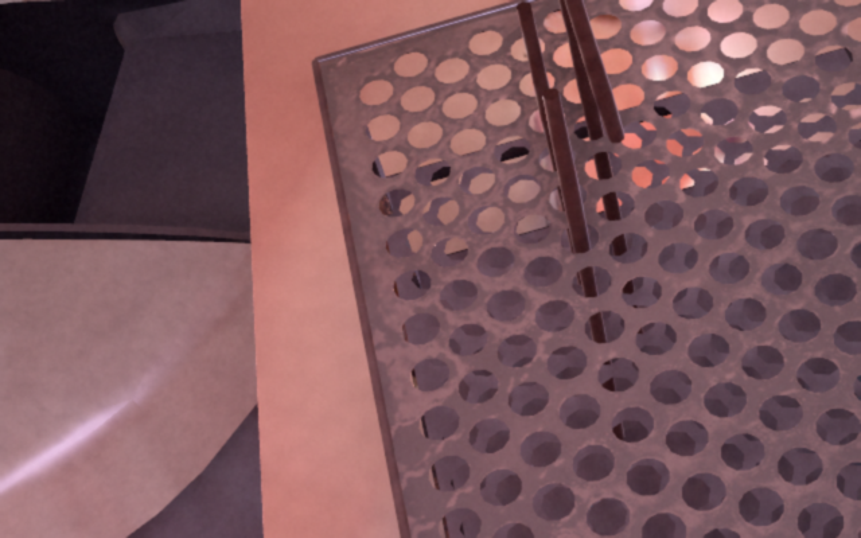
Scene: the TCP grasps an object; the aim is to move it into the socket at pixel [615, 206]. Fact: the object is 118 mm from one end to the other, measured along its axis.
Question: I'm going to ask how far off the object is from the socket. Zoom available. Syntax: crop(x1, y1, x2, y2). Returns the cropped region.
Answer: crop(470, 0, 760, 290)
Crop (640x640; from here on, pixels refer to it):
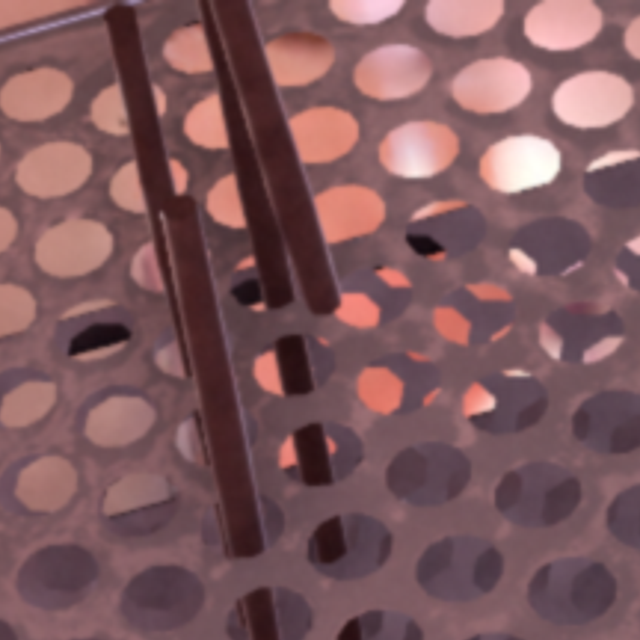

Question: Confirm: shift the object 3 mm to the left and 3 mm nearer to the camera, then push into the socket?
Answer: No. That move goes the wrong way. Tilt the object's upper end 4° to the right and 3° further from the camera, pivoting on its bottom. Shift the object 3 mm to the left and 3 mm further from the camera. Then guide it straight in.

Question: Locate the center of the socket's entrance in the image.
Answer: (321,454)

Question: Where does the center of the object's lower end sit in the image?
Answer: (324,301)

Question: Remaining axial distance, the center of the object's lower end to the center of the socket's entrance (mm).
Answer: 24 mm

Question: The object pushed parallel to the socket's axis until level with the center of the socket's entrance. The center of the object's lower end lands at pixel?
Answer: (356,473)

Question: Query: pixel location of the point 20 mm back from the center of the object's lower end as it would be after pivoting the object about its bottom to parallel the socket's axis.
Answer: (294,144)
